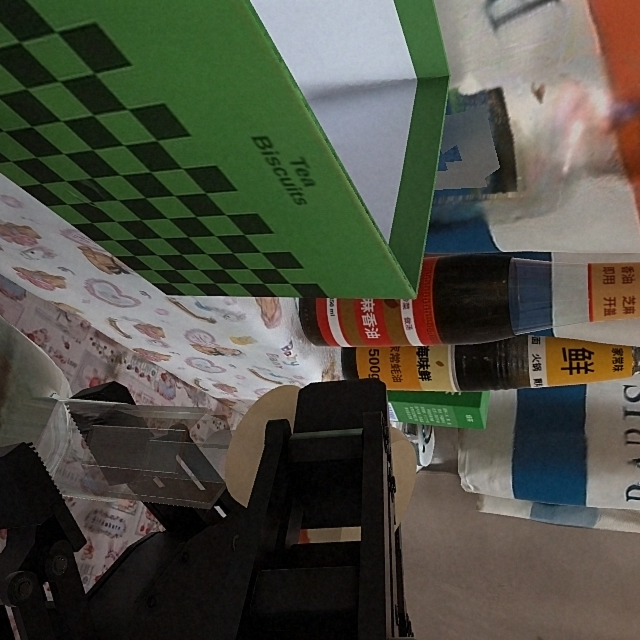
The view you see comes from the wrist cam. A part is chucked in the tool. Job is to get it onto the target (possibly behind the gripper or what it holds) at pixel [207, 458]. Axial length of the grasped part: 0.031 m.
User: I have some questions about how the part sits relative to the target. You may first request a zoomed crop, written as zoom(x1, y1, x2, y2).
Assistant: zoom(90, 320, 350, 580)
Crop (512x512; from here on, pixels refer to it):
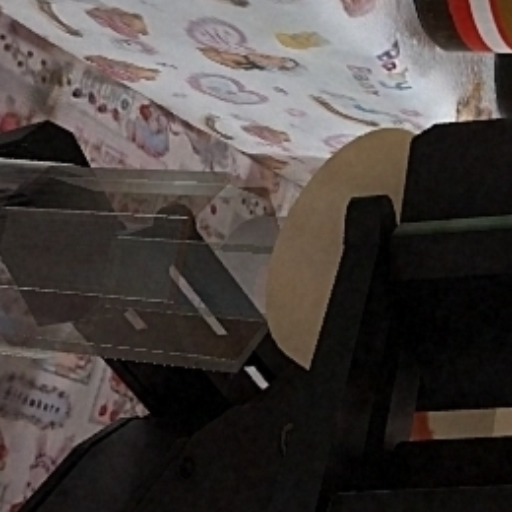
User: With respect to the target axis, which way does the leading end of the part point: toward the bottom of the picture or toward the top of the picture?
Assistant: up
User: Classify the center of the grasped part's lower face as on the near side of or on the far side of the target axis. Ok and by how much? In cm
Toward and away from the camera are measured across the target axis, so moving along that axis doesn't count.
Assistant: 0.36 cm to the far side
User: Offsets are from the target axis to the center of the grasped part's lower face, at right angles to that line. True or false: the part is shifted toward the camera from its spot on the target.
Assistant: False
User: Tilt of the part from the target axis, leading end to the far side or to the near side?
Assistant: far side
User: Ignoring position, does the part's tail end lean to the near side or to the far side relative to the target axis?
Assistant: near side
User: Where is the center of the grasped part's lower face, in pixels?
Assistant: [358, 245]
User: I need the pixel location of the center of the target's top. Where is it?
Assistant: [232, 272]
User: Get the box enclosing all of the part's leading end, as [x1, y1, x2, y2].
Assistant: [265, 127, 438, 362]
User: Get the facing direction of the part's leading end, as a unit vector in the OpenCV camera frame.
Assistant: [-0.77, -0.27, 0.58]
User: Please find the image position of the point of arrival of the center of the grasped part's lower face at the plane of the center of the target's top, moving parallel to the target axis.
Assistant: [252, 238]
